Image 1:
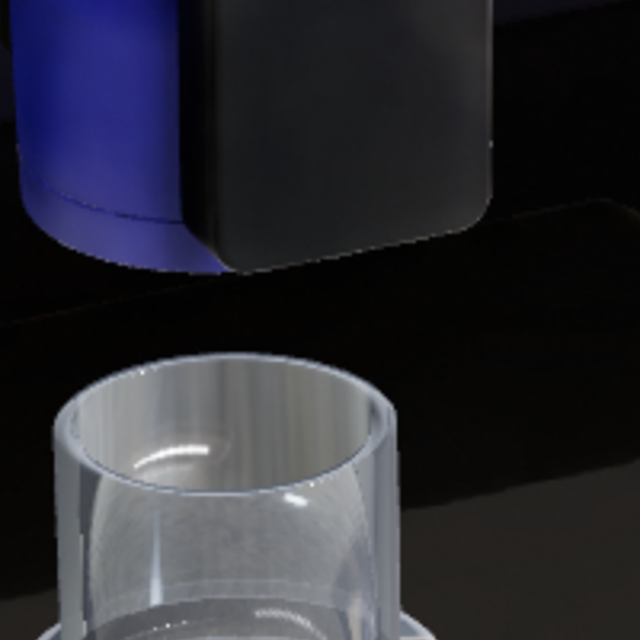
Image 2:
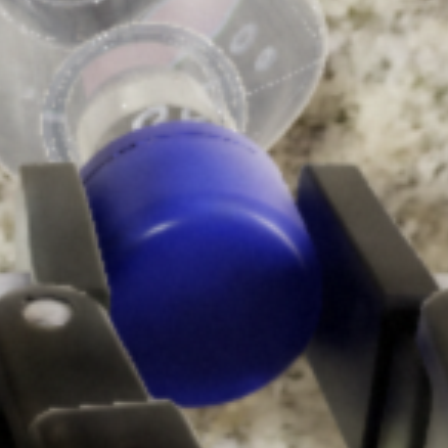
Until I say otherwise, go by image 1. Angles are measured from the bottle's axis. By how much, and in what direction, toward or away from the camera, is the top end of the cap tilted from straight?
2° toward the camera
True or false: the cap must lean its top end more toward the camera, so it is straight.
False
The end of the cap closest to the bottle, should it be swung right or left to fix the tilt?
It should be swung left.
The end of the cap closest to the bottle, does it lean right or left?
It leans right.
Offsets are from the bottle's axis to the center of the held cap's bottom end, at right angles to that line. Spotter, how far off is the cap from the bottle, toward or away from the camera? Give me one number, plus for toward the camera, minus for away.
-1.5 mm
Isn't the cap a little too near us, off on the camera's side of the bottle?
No
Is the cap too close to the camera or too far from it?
Too far
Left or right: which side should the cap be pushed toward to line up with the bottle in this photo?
left
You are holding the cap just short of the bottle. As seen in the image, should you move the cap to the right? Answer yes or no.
No
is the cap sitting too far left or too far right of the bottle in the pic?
too far right
